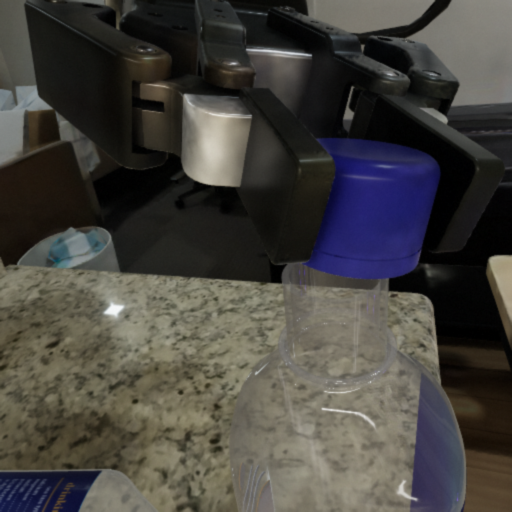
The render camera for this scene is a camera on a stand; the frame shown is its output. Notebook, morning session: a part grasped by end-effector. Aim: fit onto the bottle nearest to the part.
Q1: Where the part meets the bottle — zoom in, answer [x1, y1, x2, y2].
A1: [212, 20, 512, 320]
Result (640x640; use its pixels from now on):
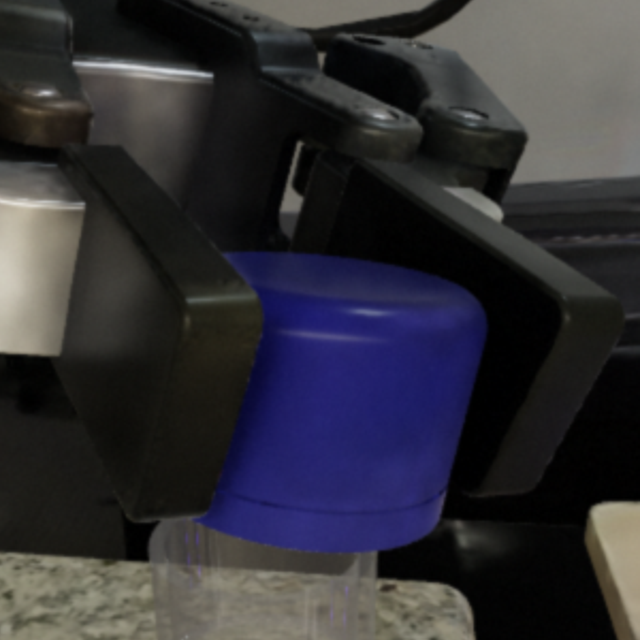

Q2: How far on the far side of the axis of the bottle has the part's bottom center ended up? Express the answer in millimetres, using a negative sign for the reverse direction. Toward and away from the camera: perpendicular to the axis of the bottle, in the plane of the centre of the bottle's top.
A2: -2.9

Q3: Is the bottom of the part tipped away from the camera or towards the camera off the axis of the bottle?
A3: Towards

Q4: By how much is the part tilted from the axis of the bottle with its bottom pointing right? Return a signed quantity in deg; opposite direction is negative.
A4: -9

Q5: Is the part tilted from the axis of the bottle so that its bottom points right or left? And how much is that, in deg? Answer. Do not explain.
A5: 9° left

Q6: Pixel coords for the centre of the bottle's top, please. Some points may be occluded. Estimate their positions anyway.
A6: x=260, y=541

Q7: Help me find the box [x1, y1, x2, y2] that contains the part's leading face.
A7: [147, 437, 439, 555]

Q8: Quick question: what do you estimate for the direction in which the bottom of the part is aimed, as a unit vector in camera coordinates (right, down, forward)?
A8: [-0.07, 0.91, 0.41]

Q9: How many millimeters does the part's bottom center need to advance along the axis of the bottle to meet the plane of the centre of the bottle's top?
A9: 8.2 mm

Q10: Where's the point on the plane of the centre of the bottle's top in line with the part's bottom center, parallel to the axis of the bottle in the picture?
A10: x=290, y=554

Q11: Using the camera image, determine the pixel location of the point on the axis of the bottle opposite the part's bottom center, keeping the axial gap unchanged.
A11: x=259, y=476

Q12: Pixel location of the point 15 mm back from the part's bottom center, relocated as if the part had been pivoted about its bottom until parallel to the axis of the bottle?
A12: x=289, y=350
